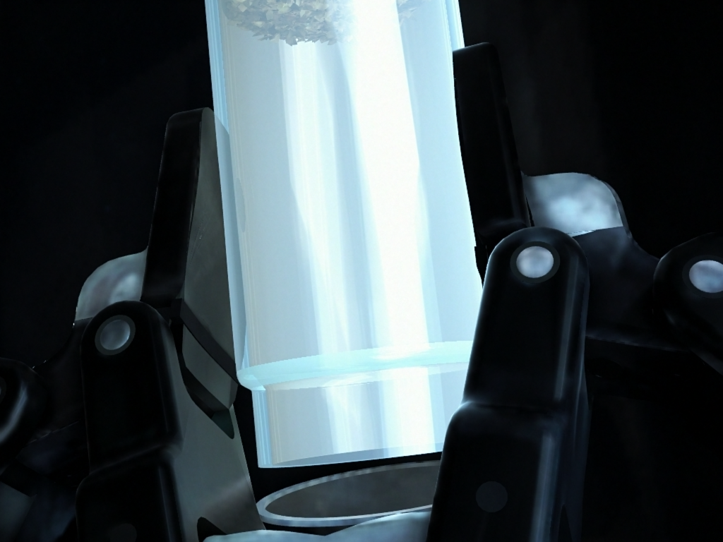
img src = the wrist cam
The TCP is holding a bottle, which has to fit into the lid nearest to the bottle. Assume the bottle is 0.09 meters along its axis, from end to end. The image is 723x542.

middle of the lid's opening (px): (386, 487)
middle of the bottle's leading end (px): (381, 453)
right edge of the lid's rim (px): (508, 469)
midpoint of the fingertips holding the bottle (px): (341, 112)
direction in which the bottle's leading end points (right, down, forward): [0.11, 0.98, -0.16]
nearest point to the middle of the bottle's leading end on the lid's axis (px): (380, 446)
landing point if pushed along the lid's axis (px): (387, 495)
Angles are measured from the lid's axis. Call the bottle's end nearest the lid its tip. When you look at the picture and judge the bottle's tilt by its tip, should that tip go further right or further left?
The tip should go further right.
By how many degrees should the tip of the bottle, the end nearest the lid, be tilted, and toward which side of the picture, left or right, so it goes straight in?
2° to the right
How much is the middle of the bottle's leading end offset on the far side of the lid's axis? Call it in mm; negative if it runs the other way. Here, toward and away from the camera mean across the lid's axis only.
-7.2
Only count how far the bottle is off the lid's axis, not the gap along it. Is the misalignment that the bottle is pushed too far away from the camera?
No
